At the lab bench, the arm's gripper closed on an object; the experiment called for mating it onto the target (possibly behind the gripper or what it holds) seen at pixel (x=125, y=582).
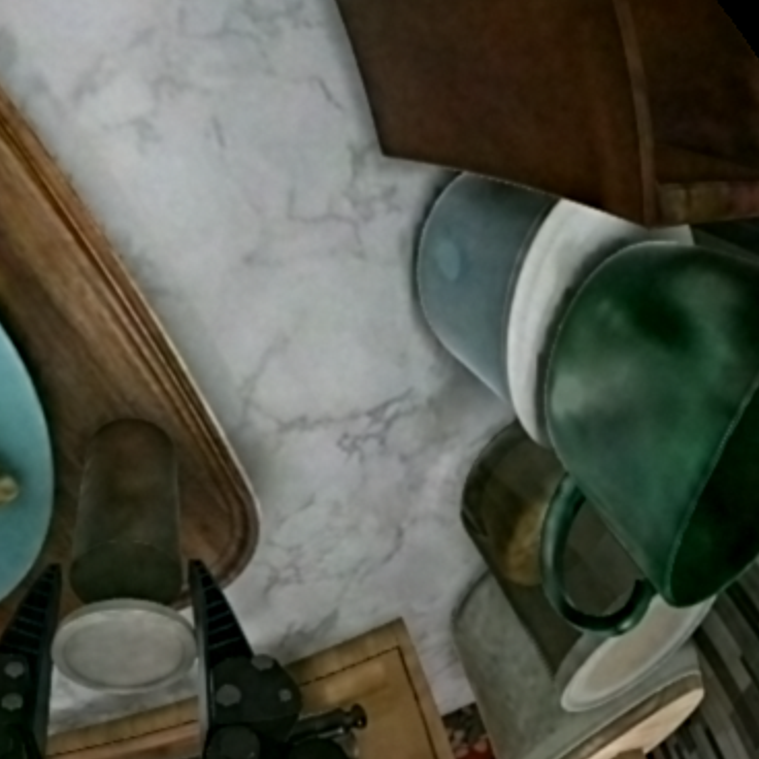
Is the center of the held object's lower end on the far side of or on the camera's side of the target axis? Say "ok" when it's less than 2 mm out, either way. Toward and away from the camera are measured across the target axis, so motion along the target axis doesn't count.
camera's side
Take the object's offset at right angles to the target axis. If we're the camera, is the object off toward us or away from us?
toward us
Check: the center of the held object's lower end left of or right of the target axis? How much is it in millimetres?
0 mm
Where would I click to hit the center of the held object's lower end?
(124, 644)
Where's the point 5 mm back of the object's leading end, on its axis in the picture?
(124, 657)
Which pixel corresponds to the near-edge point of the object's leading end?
(126, 597)
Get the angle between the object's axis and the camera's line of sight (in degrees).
54°
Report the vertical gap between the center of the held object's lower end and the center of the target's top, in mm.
29 mm
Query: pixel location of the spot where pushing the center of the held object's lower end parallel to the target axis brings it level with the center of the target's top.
(127, 573)
